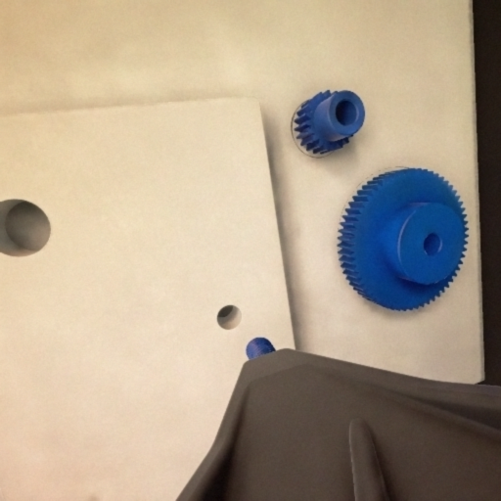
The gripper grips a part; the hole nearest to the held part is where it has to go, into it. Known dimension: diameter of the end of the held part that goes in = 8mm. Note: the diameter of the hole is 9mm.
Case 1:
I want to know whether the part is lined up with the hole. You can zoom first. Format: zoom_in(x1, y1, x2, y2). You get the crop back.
zoom_in(200, 290, 300, 390)
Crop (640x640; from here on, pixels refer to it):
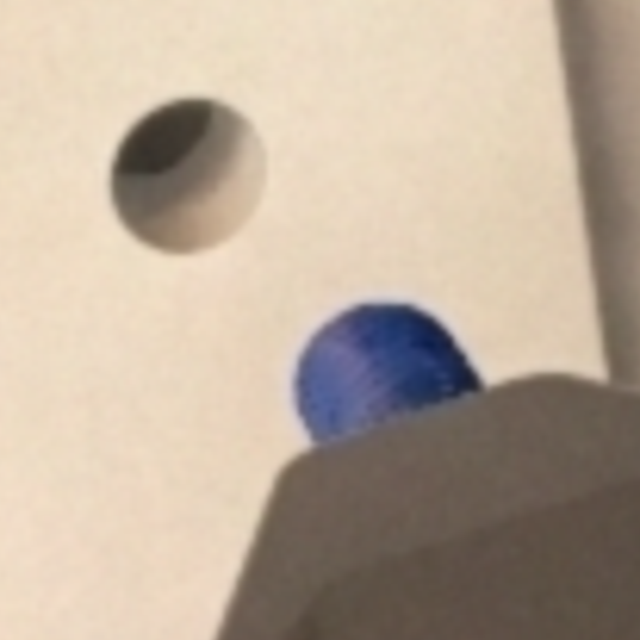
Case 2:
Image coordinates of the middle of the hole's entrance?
(191, 177)
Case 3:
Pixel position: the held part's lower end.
(375, 376)
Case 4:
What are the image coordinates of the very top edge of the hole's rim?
(190, 100)
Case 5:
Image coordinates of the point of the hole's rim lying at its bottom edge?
(191, 253)
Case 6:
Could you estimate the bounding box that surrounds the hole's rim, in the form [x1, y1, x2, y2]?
[112, 100, 267, 252]
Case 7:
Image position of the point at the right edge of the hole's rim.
(268, 169)
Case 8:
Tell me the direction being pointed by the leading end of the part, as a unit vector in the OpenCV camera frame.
[-0.24, -0.15, 0.96]
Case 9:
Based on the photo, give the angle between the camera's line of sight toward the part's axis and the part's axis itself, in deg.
30
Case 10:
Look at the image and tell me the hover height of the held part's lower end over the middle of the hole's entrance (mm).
22.0
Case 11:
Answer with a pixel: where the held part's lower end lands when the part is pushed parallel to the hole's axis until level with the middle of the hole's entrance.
(259, 215)
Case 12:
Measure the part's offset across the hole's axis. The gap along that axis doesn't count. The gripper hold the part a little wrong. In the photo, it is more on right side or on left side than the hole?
Right side
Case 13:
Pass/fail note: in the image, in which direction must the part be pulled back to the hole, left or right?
Left
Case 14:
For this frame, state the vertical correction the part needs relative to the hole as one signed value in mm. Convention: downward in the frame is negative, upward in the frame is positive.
+2.7 mm
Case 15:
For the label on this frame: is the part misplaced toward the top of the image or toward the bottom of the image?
Bottom
